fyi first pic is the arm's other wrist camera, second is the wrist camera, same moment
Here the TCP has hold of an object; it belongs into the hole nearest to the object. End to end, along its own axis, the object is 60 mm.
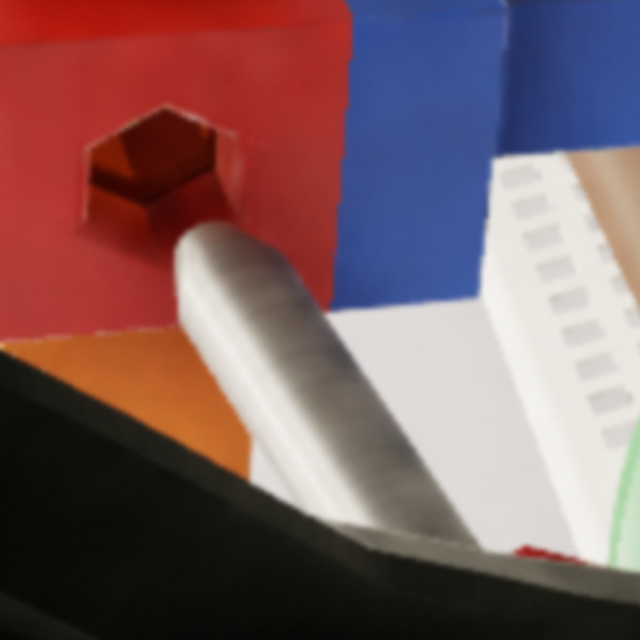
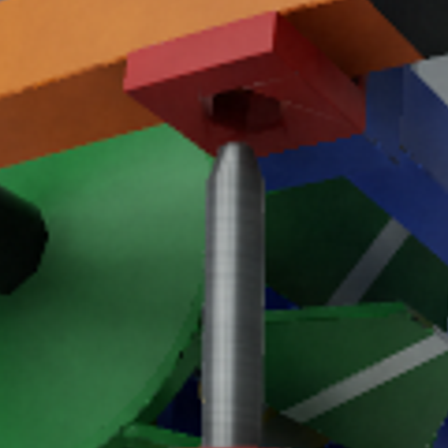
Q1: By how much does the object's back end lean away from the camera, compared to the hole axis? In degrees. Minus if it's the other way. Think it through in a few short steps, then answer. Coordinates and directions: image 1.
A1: Leading end at (204, 245)
20 mm back along its center line: (371, 501)
If it were straight, that would be at (297, 501)
The difference has a component of 30.0 px further from the camera
At about 16.47 px/mm, that's 30.0 / 16.47 = 1.8 mm
Its back end leans asin(1.8 / 20) = 5° that way, so its leading end points nearer to the camera
Final answer: +5
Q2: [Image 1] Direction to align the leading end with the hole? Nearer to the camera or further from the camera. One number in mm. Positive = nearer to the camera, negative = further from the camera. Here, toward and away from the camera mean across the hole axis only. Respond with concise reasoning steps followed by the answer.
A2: Image 1: leading end at (204, 245), hole at (163, 186)
Image 2: leading end at (236, 146), hole at (243, 111)
Let g be the gap along the axis, d the offset away from image 1's camera, and s the offset to the right in image 1
s ≈ 1.0 mm
In image 1 it looks 3.4 mm out along the axis: 0.6 g + 0.8 d = 3.4
In image 2 it looks 3.6 mm out along the axis: 0.87 g + 0.39 d + 0.28 s = 3.6
Solving: g = 2.9 mm, d = 2.1 mm
Final answer: +2.1
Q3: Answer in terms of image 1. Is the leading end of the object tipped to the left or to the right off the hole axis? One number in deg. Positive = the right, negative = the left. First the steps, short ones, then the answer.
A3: Leading end at (204, 245)
20 mm back along its center line: (371, 501)
If it were straight, that would be at (297, 501)
The difference has a component of 70.6 px to the right
At about 22.21 px/mm, that's 70.6 / 22.21 = 3.2 mm
Its back end leans asin(3.2 / 20) = 9° that way, so its leading end points to the left
Final answer: -9
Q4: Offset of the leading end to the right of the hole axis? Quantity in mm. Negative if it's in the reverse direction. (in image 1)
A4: +1.0
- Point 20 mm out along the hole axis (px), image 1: (251, 436)
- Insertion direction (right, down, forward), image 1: [-0.26, -0.54, 0.80]
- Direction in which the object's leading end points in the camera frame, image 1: [-0.42, -0.55, 0.72]
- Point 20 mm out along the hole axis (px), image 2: (226, 290)
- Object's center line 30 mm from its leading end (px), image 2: (232, 435)
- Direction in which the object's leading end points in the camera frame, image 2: [0.01, -1.00, 0.03]
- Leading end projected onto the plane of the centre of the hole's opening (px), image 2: (238, 121)
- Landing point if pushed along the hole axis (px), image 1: (192, 211)
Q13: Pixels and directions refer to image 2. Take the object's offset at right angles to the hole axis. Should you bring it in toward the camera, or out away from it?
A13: In toward the camera
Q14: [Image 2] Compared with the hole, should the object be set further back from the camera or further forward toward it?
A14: Further forward
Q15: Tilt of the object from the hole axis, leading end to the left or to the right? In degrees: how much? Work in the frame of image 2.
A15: Left, 4°
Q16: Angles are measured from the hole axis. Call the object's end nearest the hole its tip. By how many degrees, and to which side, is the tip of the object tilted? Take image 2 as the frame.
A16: 4° to the left
